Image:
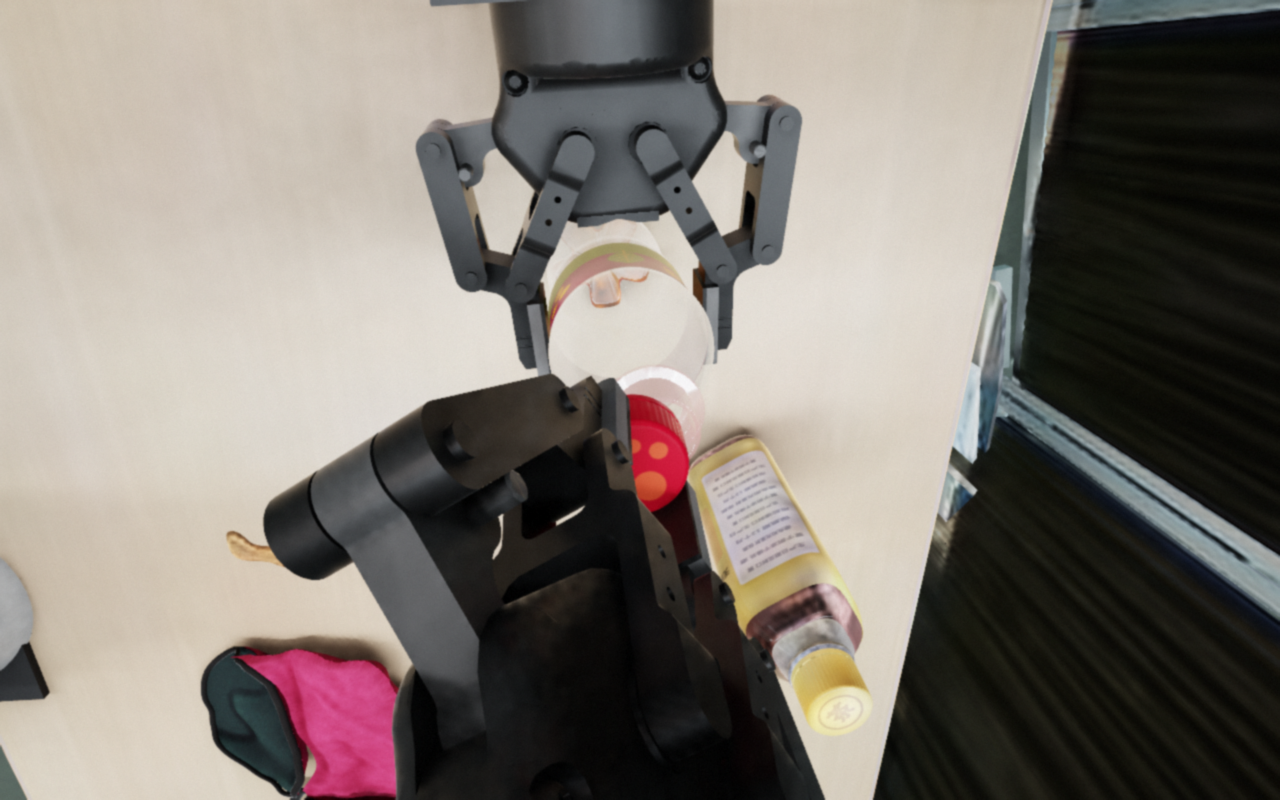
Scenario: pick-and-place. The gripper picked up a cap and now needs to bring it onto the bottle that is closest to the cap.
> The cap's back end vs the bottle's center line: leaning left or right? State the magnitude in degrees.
2° left

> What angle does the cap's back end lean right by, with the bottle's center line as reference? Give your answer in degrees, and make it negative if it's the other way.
-2

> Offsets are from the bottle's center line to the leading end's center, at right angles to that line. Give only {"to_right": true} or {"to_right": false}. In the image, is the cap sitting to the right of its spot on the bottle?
{"to_right": false}

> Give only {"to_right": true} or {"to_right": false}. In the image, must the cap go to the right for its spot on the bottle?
{"to_right": true}

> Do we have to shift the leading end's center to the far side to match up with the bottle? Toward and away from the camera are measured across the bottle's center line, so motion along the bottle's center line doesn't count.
yes

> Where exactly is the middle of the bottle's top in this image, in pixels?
(659, 436)

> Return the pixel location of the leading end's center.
(630, 442)

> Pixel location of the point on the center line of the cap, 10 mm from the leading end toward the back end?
(633, 459)

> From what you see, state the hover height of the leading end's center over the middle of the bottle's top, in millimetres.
7.6

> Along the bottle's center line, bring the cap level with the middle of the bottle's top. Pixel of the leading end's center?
(628, 429)
